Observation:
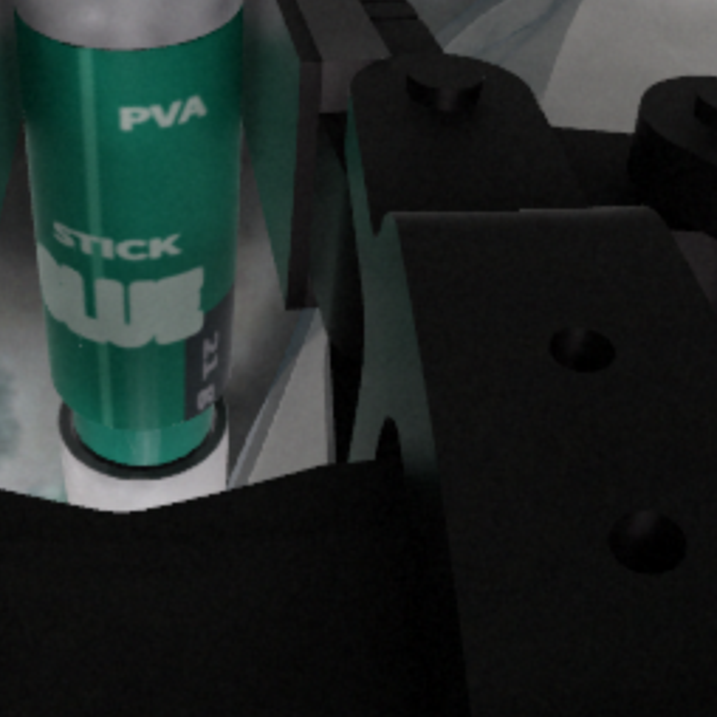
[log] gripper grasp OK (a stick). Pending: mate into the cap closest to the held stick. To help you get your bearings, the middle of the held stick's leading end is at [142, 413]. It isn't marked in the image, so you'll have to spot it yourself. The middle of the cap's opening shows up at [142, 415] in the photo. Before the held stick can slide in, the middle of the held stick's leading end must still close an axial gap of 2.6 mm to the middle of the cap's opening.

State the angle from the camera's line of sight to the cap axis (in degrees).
41.3
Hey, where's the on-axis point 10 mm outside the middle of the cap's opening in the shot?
[140, 368]
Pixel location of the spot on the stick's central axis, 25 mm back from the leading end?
[138, 283]
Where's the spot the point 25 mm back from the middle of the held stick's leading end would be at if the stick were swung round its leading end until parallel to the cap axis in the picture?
[137, 281]
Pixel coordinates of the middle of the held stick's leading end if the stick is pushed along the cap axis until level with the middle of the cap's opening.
[143, 425]
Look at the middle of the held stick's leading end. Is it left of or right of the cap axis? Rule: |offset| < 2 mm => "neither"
neither
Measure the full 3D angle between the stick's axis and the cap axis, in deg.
0.9
